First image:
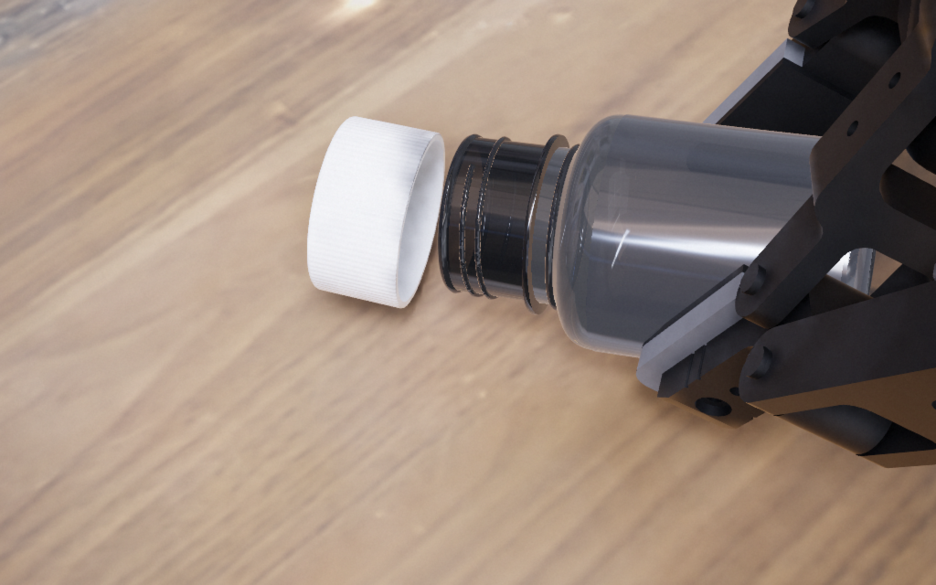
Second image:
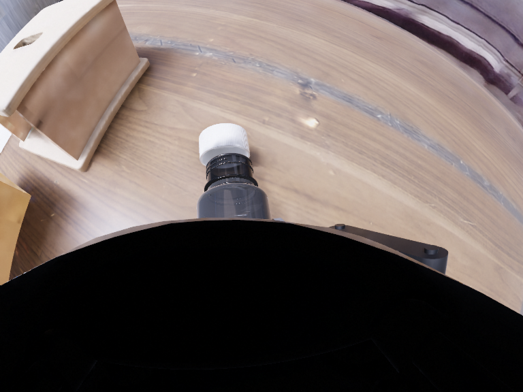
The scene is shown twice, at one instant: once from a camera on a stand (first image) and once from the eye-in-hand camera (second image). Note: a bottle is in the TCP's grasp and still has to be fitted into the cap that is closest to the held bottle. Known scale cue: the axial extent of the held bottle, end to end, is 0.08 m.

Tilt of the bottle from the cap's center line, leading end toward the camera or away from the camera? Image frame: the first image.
away

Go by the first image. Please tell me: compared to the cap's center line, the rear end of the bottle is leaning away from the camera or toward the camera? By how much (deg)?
toward, 7°

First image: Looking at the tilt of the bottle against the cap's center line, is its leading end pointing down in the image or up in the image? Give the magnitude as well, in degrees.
down, 4°

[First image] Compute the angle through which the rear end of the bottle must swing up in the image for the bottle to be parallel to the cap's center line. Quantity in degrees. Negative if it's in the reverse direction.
-4

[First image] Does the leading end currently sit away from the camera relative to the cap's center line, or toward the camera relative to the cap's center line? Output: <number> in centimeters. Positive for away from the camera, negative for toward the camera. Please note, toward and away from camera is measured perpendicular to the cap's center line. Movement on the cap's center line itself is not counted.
-0.02

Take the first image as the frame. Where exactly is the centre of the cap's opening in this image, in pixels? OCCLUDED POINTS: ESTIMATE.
(421, 221)

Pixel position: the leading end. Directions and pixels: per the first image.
(461, 213)

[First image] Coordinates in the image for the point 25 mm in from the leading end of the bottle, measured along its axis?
(581, 229)

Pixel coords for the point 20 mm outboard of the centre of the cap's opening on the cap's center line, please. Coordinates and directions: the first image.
(516, 241)

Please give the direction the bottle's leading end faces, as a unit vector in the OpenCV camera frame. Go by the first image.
[-0.95, -0.14, 0.27]

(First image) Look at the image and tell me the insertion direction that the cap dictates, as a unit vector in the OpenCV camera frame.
[-0.97, -0.21, 0.14]

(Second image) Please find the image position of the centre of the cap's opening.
(224, 158)

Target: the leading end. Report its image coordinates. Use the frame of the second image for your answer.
(229, 166)

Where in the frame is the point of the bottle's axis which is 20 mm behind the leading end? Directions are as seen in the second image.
(231, 191)

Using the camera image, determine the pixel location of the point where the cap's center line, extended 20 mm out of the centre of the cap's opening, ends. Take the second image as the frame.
(227, 183)

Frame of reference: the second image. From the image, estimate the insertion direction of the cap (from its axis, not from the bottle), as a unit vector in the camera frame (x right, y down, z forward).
[-0.15, -0.94, 0.30]

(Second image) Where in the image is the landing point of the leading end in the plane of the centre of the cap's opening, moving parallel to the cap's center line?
(228, 156)

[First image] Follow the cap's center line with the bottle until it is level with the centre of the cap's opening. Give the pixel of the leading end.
(424, 205)
